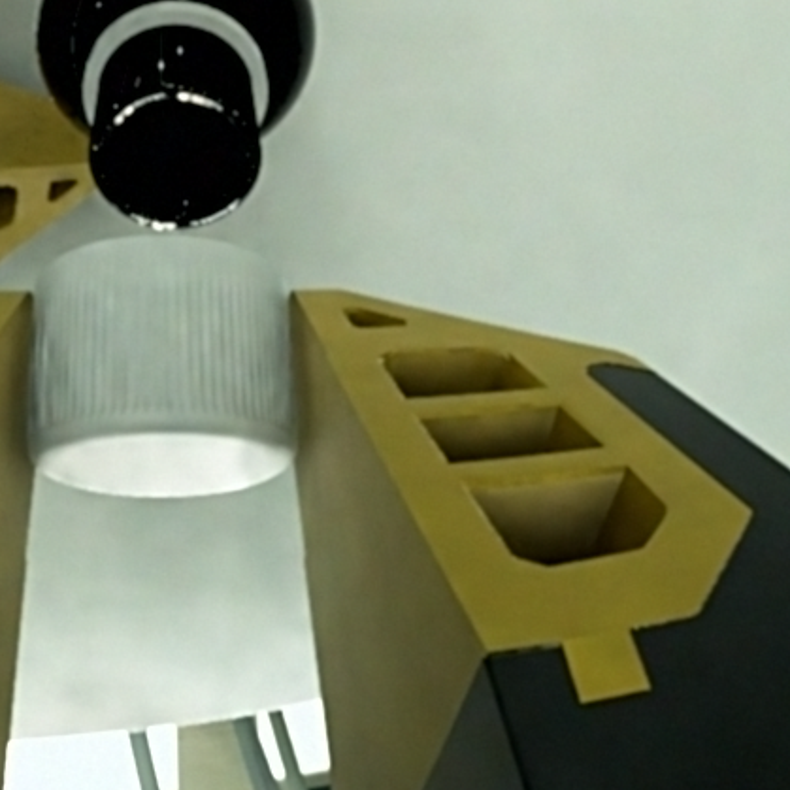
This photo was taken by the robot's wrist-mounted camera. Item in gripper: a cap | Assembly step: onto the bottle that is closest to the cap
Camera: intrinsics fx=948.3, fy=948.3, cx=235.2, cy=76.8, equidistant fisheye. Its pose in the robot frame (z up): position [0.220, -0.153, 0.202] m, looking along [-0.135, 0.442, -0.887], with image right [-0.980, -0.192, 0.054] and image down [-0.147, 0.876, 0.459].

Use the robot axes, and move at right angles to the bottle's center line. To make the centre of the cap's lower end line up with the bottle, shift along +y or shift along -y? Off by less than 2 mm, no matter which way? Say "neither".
neither
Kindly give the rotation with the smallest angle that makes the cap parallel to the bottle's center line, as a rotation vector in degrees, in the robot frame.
[23, 5, 0]
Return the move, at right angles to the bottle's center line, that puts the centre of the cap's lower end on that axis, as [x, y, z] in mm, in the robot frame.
[-1.6, -0.3, 0.0]
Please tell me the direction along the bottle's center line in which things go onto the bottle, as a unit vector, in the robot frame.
[0.00, 0.00, -1.00]
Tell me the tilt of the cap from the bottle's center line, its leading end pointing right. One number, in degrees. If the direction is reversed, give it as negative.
-1
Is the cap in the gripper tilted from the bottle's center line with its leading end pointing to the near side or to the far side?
near side
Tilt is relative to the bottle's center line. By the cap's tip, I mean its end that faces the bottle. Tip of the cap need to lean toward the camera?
No
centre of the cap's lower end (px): (160, 294)
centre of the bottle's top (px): (175, 159)
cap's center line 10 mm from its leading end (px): (161, 380)
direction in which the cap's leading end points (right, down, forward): [-0.05, -0.78, 0.62]
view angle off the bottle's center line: 32°
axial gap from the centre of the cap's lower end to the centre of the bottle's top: 27.6 mm
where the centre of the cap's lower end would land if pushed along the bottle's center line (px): (162, 159)
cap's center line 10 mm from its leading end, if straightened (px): (159, 358)
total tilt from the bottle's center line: 24°
